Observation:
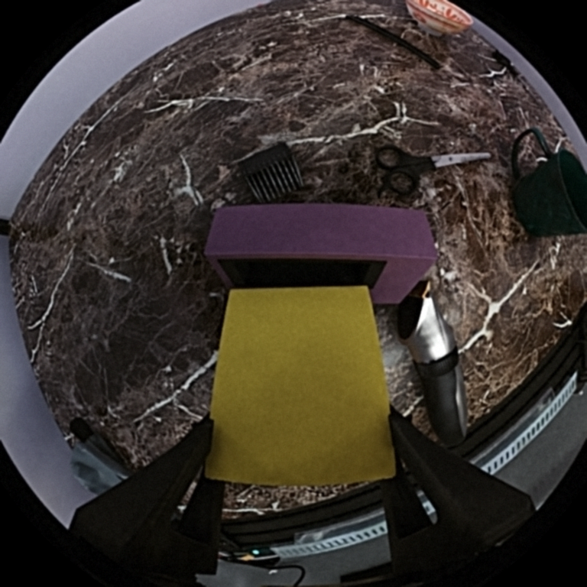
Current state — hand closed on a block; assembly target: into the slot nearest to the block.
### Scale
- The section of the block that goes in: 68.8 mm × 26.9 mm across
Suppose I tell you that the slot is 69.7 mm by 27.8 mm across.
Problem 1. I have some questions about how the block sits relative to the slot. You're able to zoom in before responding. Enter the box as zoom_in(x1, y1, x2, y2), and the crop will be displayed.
zoom_in(160, 240, 460, 540)
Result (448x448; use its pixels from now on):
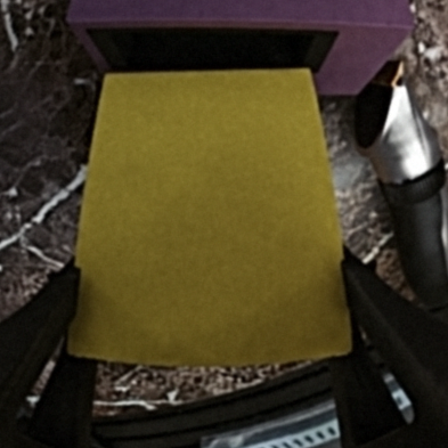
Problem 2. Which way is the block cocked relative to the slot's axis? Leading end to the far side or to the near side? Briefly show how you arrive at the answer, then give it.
If it were straight, the block would be seen about 69° from end-on
It's seen about 54° from end-on
Its tail end leans 69 - 54 = 15° to the near side, so its leading end points to the far side
Final answer: far side
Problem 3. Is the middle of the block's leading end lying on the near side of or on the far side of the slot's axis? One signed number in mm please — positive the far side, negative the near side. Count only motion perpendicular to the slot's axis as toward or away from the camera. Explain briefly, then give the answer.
Leading end at (207,93), slot at (211,51)
Gap along the axis ≈ 14.5 mm
Pushed straight in, it lands at (209,56)
Its miss has a component of 4.3 px to the far side
Scale that way ≈ 1.24 px/mm
Offset = 4.3 / 1.24 = 3.5 mm
Final answer: 3.5
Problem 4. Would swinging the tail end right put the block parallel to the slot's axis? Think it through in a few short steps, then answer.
Leading end at (207,93)
50 mm back along its center line: (209,234)
If it were straight, that would be at (200,238)
The difference has a component of 7.8 px right
At about 3.3 px/mm, that's 7.8 / 3.3 = 2.4 mm
Its tail end leans asin(2.4 / 50) = 3° that way, so its leading end points left
Final answer: no
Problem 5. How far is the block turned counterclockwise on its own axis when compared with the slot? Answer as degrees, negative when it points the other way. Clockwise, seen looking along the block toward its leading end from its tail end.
-1
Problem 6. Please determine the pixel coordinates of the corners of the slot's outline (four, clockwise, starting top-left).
(107,32), (315,34), (300,69), (127,66)
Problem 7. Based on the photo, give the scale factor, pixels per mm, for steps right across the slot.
2.8
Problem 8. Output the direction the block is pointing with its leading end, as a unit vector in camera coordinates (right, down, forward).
[0.00, -0.79, 0.61]
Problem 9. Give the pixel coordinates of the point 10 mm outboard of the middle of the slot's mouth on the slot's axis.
(210,77)
